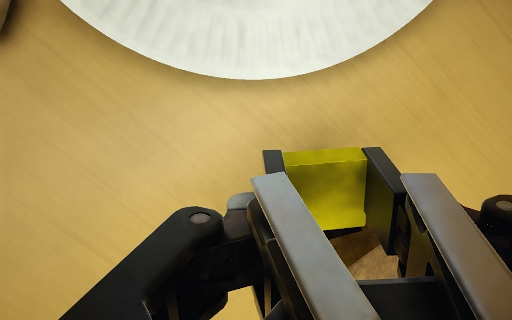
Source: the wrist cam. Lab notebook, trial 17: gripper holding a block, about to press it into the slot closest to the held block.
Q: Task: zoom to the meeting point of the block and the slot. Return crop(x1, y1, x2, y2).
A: crop(250, 120, 430, 300)
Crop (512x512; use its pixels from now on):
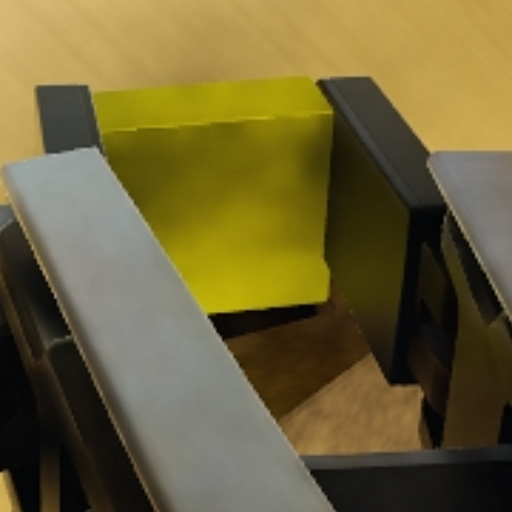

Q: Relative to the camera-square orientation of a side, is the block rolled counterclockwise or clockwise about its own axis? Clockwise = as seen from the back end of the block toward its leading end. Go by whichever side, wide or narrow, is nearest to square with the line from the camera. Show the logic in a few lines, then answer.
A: Across its leading end, its midline runs from (75, 303) to (313, 279)
Square to the camera, that would run from (74, 284) to (320, 298)
So it's rolled about 17° counterclockwise
So: counterclockwise

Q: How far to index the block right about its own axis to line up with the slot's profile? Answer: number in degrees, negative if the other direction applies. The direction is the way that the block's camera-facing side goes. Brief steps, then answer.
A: Across its leading end, its midline runs from (75, 303) to (313, 279)
Matched to the slot, that would run from (74, 300) to (315, 282)
So it's rolled about 3° right
So: -3

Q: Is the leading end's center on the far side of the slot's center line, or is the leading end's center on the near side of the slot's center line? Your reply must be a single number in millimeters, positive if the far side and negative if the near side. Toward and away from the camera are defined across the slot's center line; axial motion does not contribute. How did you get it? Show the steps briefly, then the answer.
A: Leading end at (195, 291), slot at (206, 315)
Gap along the axis ≈ 9.0 mm
Pushed straight in, it lands at (208, 348)
Its miss has a component of 32.6 px to the near side
Scale that way ≈ 4.09 px/mm
Offset = 32.6 / 4.09 = 8.0 mm
So: -8.0

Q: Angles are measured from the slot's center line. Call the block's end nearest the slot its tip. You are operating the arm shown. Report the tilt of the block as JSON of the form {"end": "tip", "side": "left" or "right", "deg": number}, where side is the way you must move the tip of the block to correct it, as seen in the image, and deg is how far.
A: {"end": "tip", "side": "right", "deg": 12}

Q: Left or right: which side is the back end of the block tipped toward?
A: Right

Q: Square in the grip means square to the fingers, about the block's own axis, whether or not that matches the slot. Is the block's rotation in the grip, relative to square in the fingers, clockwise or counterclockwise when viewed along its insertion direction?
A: Counterclockwise

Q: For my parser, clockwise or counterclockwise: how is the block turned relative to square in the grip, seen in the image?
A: counterclockwise

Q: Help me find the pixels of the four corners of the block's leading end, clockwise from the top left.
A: (66, 279), (297, 256), (330, 304), (85, 329)

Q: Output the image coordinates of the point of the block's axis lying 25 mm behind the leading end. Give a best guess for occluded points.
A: (202, 116)

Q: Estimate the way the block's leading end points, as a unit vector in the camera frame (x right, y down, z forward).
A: [0.02, 0.91, 0.40]

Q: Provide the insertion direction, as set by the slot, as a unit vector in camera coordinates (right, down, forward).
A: [0.23, 0.89, 0.38]

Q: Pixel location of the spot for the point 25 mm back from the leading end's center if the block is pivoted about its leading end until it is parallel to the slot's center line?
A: (159, 120)

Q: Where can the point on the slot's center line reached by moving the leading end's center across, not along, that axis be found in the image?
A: (194, 260)
